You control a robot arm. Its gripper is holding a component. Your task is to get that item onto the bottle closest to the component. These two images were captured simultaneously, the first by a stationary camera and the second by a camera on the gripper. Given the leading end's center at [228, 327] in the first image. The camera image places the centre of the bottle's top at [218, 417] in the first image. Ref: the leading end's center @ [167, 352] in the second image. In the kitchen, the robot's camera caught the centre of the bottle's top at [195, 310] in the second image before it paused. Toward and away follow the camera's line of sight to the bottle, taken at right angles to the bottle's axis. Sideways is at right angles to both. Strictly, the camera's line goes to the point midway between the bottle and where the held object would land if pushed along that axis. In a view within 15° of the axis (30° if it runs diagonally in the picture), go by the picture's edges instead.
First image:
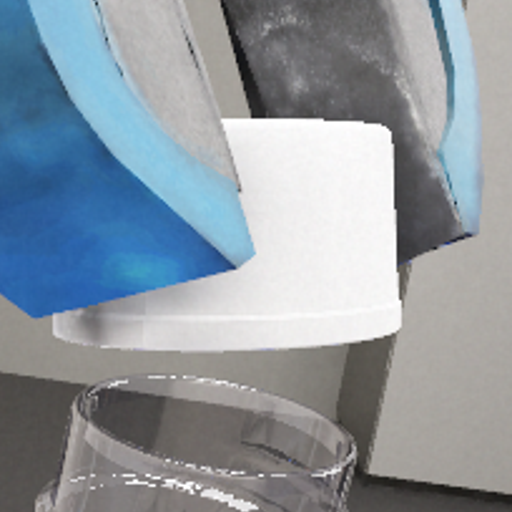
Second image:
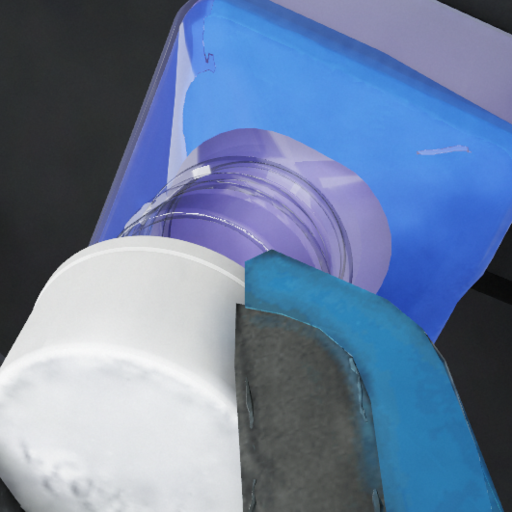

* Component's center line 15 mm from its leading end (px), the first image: [227, 200]
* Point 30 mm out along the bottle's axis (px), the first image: [266, 166]
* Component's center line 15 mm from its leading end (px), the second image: [138, 422]
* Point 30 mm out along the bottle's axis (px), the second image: [121, 402]
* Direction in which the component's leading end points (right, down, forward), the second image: [0.25, -0.55, 0.80]
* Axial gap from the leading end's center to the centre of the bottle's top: 10 mm
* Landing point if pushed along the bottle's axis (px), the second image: [189, 325]
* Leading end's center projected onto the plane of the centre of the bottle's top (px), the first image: [213, 409]
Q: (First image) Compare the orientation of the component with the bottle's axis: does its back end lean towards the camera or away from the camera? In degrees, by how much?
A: 8 degrees away
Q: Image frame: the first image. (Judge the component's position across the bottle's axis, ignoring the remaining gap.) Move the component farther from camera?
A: No
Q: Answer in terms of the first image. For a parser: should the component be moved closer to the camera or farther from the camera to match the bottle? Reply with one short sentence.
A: It should be moved closer to the camera.
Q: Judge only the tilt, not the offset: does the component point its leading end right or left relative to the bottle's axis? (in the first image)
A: Right
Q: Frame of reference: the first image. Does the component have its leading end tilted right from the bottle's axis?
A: Yes
